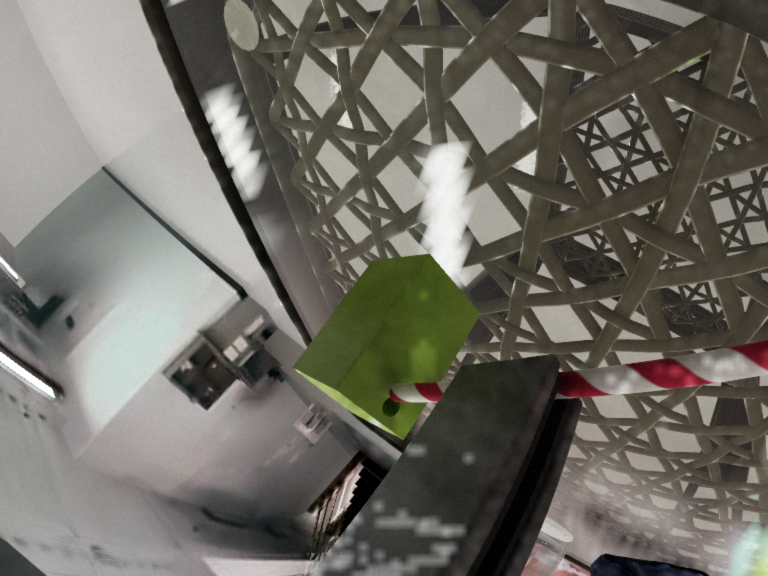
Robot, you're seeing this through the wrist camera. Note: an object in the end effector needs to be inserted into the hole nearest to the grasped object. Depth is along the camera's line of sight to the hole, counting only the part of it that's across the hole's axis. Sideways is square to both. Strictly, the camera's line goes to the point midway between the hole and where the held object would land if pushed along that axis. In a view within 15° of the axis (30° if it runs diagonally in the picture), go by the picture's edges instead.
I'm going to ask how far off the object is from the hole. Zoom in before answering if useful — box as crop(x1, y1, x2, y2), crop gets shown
crop(340, 320, 440, 420)
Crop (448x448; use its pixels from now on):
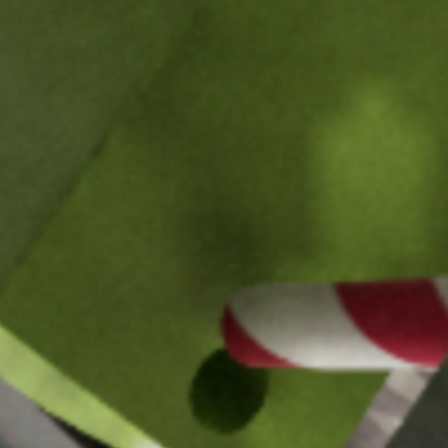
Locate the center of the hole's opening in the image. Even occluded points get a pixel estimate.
[229, 390]
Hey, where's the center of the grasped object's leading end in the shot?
[253, 325]
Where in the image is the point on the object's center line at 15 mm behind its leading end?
[380, 324]
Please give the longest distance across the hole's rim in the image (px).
93 px
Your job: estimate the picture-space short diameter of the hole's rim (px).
74 px
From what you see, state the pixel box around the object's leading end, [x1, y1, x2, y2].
[221, 285, 285, 366]
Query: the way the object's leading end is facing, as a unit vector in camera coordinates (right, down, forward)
[-0.59, 0.21, 0.78]
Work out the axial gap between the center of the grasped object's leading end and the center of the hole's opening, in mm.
1.7 mm
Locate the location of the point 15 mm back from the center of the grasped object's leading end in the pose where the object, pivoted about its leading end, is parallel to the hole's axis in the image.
[371, 368]
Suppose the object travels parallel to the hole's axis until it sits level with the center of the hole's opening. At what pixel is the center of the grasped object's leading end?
[241, 321]
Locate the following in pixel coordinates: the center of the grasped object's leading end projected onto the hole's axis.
[241, 395]
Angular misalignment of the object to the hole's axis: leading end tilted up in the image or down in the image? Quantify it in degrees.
Down, 13°
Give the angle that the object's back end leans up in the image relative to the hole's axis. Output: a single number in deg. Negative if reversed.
13
